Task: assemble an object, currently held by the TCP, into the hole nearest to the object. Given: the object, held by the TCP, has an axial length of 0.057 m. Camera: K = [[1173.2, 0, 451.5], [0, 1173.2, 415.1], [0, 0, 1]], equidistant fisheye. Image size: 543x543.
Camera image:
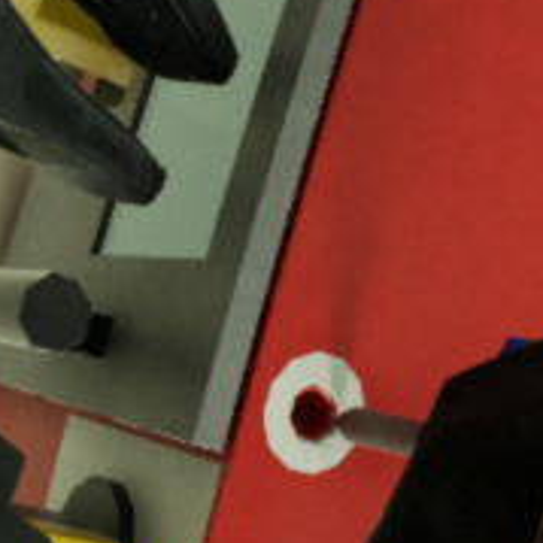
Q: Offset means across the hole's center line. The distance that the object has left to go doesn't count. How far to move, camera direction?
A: 3.6 mm toward the camera.
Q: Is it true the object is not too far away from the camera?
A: No
